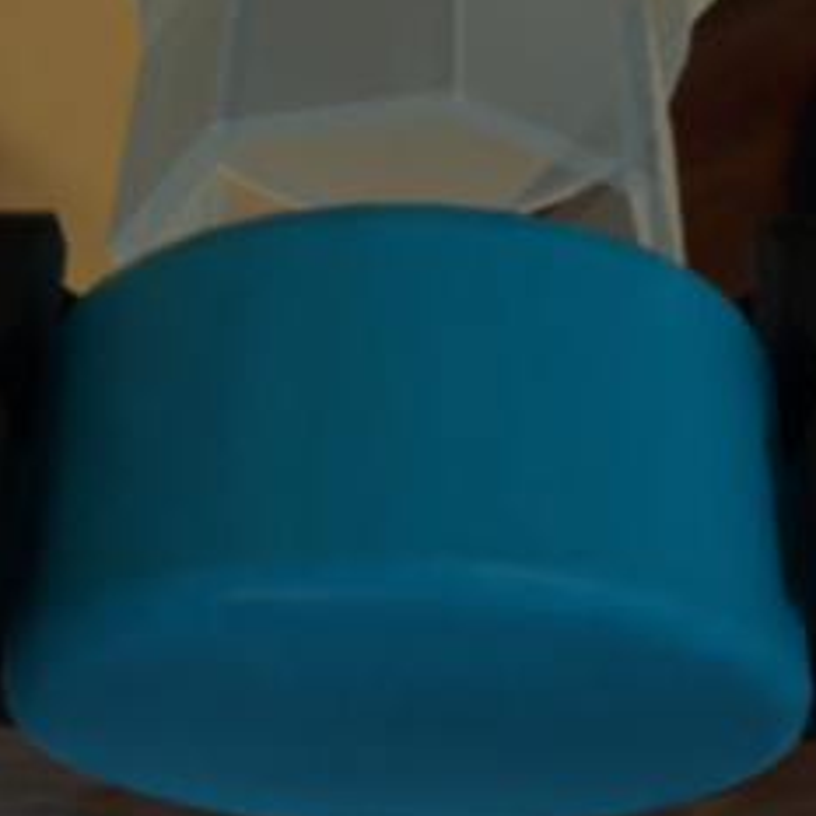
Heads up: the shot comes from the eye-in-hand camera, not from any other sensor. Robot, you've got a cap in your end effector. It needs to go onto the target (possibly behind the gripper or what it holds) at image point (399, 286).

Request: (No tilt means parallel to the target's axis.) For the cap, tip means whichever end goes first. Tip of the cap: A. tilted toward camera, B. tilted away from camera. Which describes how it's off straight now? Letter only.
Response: A

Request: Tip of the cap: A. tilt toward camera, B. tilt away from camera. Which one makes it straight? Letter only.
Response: B

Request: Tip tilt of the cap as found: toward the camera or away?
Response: As found, the tip is tilted 7° toward the camera.

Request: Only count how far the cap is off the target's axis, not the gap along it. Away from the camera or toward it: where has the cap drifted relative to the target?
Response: Away from it

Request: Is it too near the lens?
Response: No

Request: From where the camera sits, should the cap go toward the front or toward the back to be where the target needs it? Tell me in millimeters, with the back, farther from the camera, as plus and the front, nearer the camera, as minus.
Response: -2 mm
